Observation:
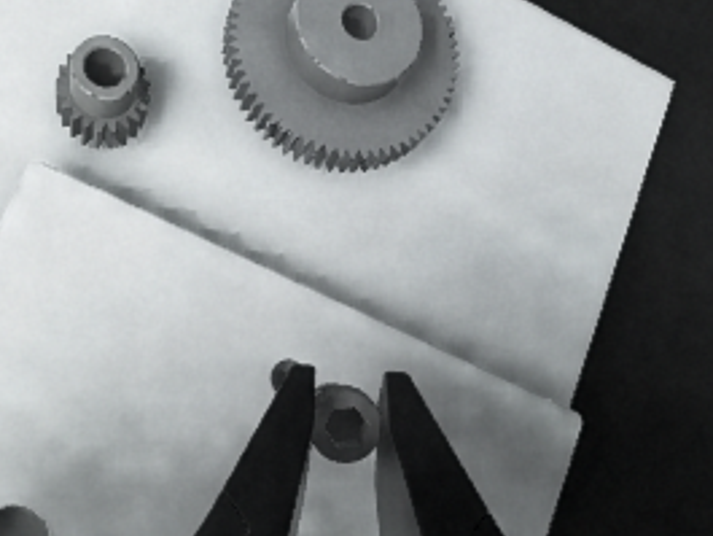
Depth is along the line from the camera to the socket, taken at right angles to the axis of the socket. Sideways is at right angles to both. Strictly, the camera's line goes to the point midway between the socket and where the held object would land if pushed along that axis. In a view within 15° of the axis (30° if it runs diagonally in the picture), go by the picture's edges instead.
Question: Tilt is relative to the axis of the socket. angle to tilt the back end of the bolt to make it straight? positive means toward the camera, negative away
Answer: -18°
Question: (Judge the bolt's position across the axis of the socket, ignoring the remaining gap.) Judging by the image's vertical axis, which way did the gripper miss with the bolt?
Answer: Down
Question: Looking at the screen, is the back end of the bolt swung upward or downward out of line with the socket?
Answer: downward
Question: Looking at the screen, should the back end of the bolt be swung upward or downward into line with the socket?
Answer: upward
